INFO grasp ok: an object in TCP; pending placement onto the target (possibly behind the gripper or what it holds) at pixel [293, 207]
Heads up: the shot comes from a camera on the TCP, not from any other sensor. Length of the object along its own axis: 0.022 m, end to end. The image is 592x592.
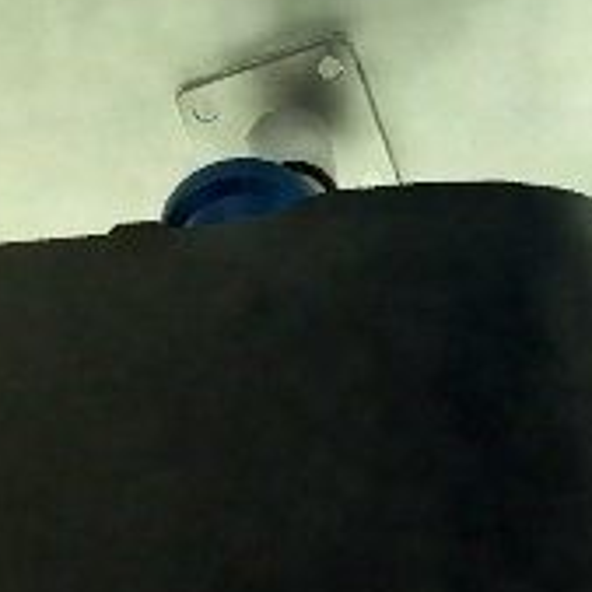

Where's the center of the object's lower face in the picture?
[244, 231]
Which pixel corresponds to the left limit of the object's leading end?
[158, 233]
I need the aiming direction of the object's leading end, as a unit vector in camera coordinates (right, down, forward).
[-0.03, -0.38, 0.92]
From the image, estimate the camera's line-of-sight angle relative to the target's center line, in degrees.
21
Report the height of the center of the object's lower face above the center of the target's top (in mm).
4.9
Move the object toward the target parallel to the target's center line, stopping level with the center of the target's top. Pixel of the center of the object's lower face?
[244, 210]
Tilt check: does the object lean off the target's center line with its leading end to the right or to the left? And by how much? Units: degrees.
1° right
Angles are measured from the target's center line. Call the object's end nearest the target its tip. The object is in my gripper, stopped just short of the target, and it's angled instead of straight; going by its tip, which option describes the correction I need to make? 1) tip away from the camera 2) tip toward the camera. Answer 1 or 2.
1
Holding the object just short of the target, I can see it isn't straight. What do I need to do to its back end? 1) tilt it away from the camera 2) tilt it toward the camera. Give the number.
2
